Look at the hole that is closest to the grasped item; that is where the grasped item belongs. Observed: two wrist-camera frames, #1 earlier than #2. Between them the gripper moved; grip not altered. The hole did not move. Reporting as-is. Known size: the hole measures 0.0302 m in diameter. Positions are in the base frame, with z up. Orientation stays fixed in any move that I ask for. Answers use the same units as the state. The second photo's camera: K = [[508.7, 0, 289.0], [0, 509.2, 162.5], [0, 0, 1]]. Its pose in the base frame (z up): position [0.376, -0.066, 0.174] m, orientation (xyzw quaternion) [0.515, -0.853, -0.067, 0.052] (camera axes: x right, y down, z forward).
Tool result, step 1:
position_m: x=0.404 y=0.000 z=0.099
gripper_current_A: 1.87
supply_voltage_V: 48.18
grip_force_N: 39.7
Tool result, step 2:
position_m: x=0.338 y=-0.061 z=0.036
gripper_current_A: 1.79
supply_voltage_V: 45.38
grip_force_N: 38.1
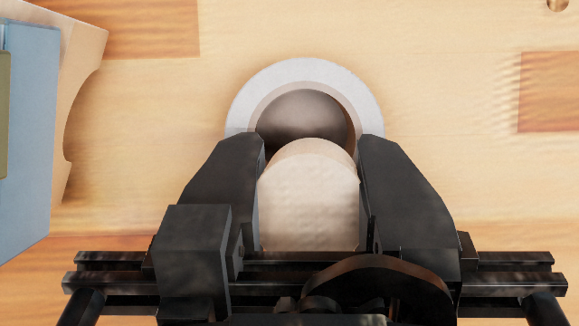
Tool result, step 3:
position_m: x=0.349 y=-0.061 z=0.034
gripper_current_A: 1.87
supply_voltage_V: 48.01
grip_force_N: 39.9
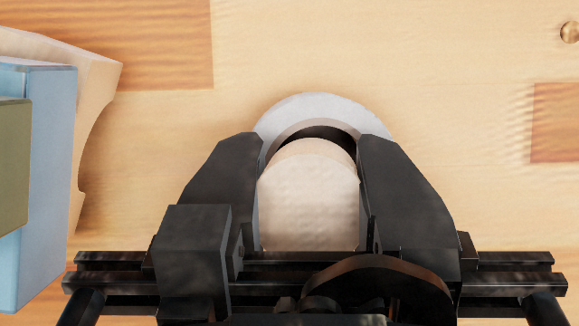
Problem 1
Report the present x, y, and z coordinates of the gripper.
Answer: x=0.349 y=-0.061 z=0.034
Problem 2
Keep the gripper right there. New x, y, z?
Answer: x=0.349 y=-0.061 z=0.034
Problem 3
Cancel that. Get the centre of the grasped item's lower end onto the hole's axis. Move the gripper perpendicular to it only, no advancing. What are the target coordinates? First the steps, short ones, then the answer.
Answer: Now at x=0.349 y=-0.061 z=0.034
Move by x=0.001 y=-0.004 z=0.000
x: 0.349 + 0.001 = 0.350
y: -0.061 - 0.004 = -0.065
z: 0.034 + 0.000 = 0.034
=> x=0.350 y=-0.065 z=0.034
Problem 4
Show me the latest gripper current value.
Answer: 1.87 A
